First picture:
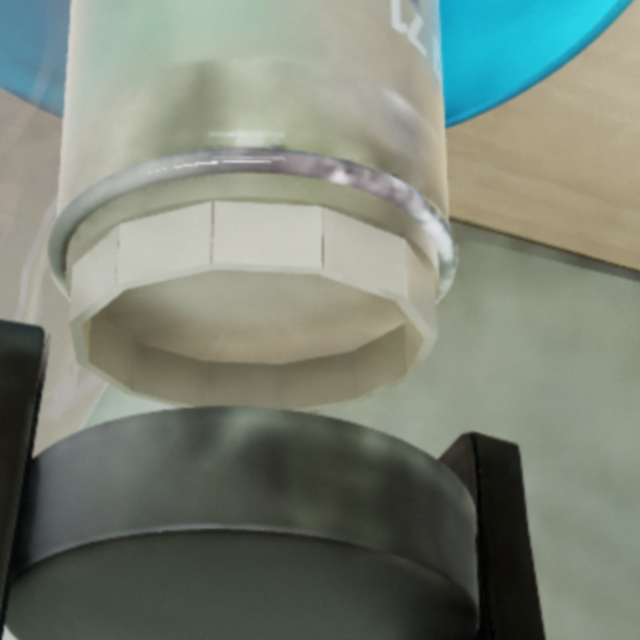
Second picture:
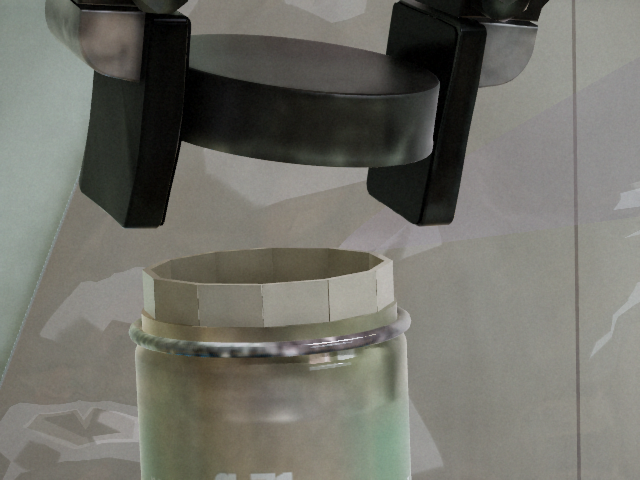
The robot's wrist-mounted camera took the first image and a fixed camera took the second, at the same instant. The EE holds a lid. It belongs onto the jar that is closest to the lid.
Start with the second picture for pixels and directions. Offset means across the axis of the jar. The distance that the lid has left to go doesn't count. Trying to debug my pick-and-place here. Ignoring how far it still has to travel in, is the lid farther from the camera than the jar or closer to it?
Closer
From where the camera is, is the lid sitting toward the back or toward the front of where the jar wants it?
front
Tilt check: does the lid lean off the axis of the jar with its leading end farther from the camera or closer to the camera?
Farther
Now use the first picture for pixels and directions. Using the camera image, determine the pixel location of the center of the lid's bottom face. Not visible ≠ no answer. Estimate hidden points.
[244, 526]
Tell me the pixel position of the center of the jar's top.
[252, 351]
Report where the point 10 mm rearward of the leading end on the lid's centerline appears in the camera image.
[240, 611]
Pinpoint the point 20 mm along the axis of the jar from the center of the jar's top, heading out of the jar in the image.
[251, 510]
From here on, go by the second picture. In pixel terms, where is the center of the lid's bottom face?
[289, 132]
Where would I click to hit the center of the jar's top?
[267, 265]
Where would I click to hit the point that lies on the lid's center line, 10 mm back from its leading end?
[295, 76]
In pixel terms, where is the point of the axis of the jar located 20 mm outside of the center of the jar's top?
[262, 152]
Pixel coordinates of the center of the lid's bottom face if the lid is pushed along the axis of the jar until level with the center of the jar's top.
[294, 266]
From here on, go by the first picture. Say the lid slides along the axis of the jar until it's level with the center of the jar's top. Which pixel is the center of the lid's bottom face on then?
[246, 329]
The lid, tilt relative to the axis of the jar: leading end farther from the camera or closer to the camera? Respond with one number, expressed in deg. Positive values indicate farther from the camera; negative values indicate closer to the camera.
11
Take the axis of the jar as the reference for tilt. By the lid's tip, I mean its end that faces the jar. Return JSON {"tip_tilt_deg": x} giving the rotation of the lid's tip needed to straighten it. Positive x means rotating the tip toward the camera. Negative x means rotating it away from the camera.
{"tip_tilt_deg": 11}
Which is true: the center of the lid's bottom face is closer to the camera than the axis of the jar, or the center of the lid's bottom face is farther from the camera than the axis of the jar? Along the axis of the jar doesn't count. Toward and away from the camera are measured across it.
Closer
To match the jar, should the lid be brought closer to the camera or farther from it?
Farther
